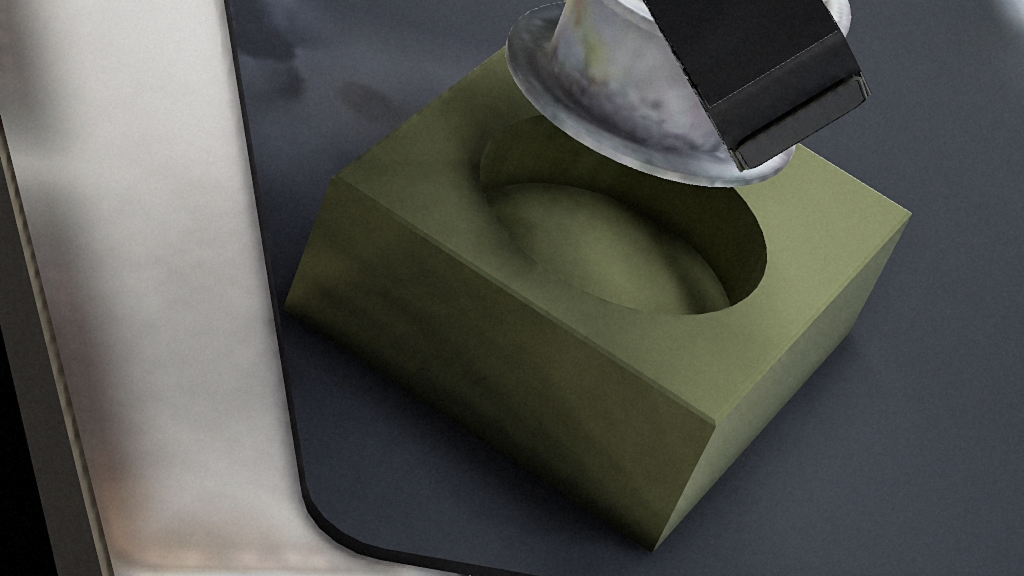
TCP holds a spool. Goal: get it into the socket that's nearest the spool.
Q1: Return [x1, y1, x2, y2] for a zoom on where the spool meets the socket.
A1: [350, 0, 870, 520]
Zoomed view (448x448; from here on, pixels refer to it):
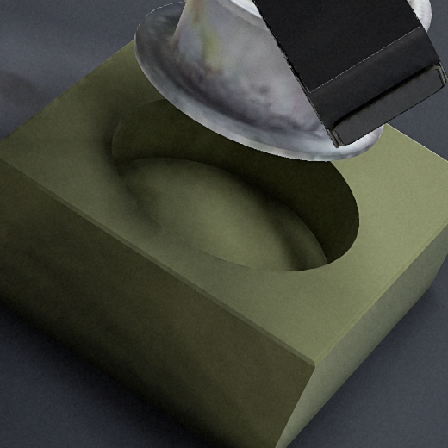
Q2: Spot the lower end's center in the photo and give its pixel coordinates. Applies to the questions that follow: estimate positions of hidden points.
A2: [257, 85]
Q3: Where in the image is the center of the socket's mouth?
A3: [236, 181]
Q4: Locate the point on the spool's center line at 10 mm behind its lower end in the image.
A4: [273, 48]
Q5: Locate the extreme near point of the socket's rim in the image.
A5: [204, 253]
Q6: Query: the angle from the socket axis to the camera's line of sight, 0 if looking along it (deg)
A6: 55°
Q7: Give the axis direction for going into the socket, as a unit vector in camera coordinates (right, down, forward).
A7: [-0.31, 0.73, 0.60]
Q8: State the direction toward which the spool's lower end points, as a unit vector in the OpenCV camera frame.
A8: [-0.32, 0.77, 0.56]
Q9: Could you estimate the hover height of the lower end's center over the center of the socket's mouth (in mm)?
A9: 22.1 mm
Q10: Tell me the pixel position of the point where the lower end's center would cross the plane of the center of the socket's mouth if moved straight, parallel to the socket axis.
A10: [223, 162]
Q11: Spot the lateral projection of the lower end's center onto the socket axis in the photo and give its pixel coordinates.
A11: [271, 105]
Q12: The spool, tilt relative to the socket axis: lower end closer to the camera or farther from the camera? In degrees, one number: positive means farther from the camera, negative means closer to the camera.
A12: -3
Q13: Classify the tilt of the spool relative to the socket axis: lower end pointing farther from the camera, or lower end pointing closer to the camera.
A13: Closer
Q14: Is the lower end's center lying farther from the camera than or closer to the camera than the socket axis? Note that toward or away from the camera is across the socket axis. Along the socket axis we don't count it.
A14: Farther
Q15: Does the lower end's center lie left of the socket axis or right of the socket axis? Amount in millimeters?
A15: Left, 4.5 mm
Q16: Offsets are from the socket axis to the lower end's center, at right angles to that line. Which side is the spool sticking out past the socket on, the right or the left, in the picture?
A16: left
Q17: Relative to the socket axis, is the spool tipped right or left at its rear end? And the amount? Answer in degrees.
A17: Left, 1°
